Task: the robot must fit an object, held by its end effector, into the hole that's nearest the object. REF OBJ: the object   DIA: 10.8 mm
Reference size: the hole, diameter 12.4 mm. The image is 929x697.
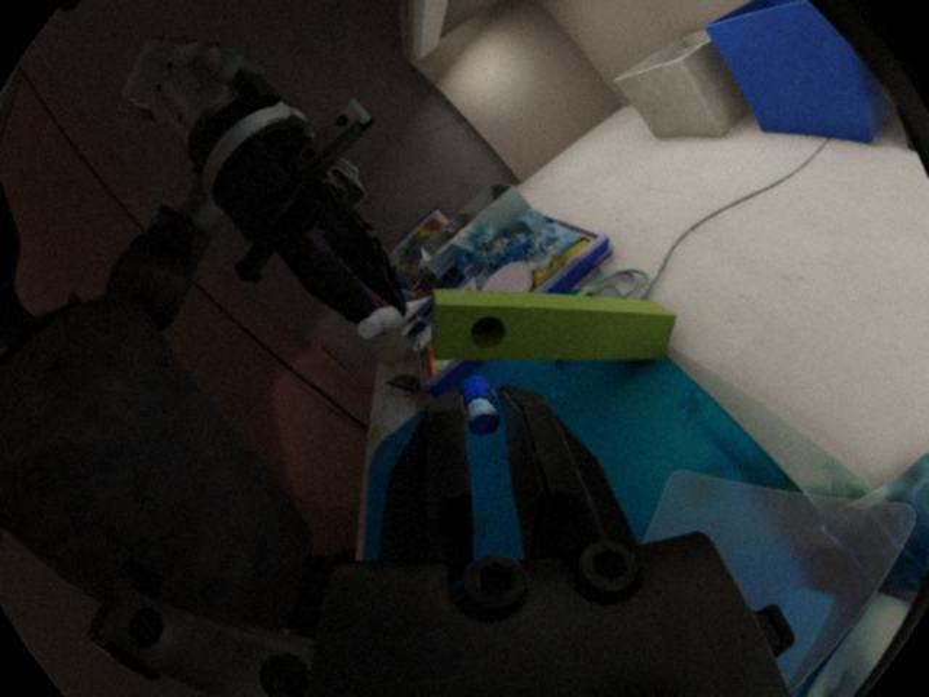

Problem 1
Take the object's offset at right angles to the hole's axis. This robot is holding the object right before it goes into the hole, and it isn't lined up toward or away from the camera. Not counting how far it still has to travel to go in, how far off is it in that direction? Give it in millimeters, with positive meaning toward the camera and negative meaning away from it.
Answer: -7.6 mm

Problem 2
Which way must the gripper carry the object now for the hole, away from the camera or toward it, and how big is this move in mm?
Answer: Toward the camera, 7.6 mm.

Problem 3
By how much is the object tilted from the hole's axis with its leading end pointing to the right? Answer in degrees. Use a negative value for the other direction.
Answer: 1

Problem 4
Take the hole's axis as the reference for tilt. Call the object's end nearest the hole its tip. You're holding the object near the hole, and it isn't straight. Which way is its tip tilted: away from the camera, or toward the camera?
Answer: away

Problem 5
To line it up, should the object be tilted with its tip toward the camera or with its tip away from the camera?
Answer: Tilt it 3° with its tip toward the camera.
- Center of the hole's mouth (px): (488, 332)
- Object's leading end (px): (475, 389)
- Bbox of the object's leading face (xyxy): [458, 374, 492, 403]
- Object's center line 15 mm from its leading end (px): (482, 416)
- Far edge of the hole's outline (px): (493, 347)
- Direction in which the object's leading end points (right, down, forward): [-0.10, -0.41, 0.91]
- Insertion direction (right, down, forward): [-0.14, -0.44, 0.88]
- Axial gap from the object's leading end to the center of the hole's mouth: 19.0 mm
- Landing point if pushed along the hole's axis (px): (467, 361)
